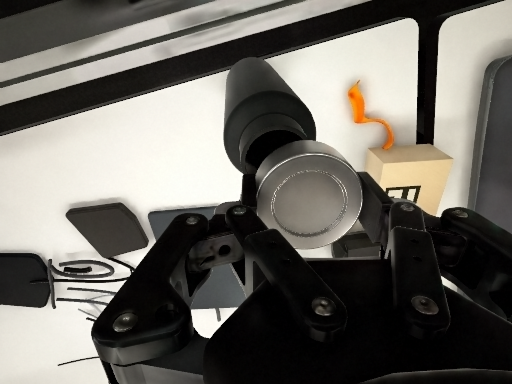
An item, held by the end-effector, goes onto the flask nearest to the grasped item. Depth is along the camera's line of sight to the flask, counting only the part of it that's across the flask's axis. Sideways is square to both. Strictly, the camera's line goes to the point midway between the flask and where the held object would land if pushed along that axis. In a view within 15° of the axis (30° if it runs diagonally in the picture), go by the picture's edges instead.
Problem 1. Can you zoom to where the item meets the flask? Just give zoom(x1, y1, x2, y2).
zoom(240, 70, 440, 270)
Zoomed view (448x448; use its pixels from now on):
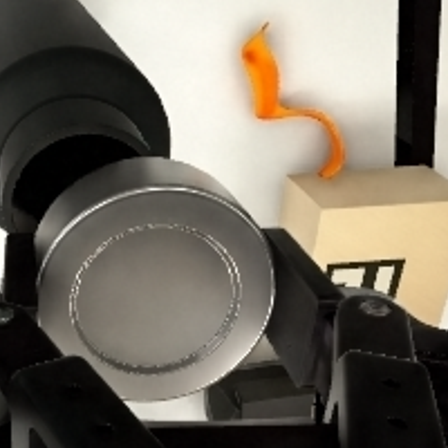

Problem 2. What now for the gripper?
Swing the item's back end 5° away from the camera, pivoting on its leading end. Shift the item 8 mm left and 7 mm toward the camera. Then guide it straight on.
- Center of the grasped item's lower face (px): (139, 263)
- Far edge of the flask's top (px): (111, 272)
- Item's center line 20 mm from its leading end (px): (153, 299)
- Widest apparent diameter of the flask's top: 168 px
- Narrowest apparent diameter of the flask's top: 151 px
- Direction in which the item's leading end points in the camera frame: [-0.02, -0.43, 0.90]
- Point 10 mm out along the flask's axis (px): (89, 220)
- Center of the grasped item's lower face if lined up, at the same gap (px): (100, 252)
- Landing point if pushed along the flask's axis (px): (119, 215)
